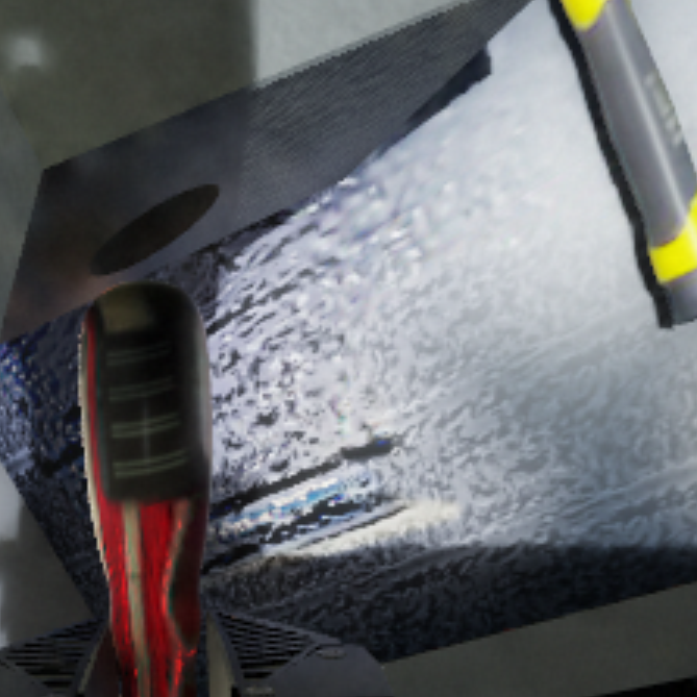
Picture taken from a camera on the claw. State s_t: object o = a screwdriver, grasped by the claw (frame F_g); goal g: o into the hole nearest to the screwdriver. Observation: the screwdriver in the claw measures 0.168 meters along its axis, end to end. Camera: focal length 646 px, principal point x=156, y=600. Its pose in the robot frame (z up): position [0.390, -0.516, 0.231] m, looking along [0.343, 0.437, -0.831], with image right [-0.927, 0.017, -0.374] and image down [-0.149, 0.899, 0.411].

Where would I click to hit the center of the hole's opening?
x=153, y=233

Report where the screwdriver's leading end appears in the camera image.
x=141, y=282

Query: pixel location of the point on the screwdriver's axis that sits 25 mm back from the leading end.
x=146, y=393

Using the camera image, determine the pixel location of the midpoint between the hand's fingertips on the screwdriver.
x=162, y=661

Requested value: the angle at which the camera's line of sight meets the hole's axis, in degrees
76

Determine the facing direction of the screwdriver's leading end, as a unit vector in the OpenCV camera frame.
[-0.05, -0.98, -0.21]

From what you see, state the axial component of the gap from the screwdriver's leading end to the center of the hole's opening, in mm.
6

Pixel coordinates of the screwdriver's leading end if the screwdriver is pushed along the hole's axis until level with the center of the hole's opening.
x=129, y=259

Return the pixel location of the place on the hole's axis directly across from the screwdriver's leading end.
x=165, y=257

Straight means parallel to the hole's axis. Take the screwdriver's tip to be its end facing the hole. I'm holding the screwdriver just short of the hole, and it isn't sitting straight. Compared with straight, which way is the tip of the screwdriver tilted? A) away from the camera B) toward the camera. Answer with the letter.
A

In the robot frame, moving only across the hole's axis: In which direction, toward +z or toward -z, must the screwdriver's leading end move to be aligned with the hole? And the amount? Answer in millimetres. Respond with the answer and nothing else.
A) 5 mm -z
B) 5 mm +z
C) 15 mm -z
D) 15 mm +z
B

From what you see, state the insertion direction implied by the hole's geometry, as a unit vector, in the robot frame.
[0.50, -0.87, 0.00]

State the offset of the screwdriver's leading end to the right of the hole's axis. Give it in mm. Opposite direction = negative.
-7

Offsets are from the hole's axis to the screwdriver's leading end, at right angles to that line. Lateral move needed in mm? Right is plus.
7 mm

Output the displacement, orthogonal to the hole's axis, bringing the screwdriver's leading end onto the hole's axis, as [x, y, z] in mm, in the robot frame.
[-8.2, -4.8, 5.4]

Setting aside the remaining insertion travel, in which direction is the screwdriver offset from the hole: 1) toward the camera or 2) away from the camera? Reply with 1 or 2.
2

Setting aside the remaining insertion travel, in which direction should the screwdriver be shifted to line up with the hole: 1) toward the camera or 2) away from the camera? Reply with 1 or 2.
1

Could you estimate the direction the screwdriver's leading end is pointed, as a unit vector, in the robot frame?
[0.12, -0.97, -0.21]
